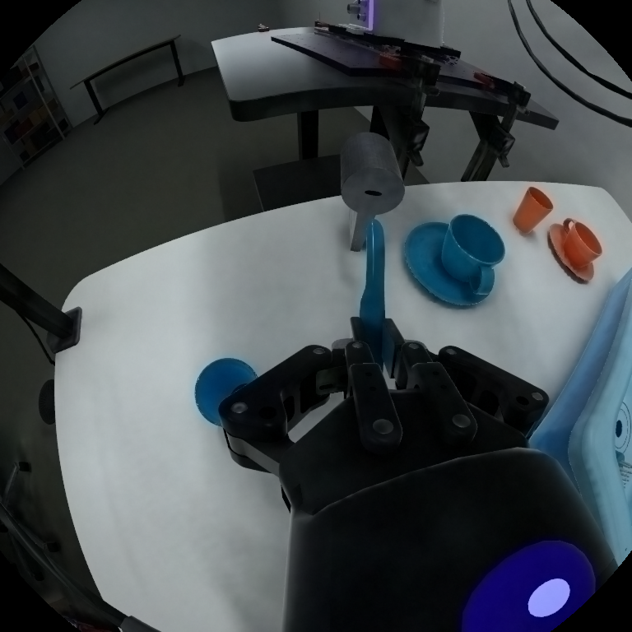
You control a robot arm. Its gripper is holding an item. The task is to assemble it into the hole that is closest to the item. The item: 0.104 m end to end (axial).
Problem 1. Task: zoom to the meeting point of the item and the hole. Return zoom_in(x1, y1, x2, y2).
zoom_in(290, 150, 440, 300)
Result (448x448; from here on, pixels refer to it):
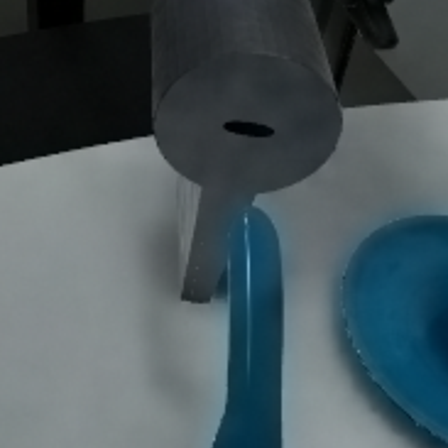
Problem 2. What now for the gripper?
Tilt the item's back end 5 deg right and 22 deg towards the camera, pivoting on its leading end. Shift the item 1.4 mm right and 5.1 mm away from the camera. Then guide it straight in.
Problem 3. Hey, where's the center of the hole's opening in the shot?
(248,129)
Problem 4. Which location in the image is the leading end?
(253,208)
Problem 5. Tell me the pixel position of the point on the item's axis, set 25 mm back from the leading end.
(254,316)
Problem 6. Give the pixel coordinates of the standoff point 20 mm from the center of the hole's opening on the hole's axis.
(256,182)
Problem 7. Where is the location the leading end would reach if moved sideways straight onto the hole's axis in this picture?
(261,223)
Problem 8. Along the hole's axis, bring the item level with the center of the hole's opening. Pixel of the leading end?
(240,114)
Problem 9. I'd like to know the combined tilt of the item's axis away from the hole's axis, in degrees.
23
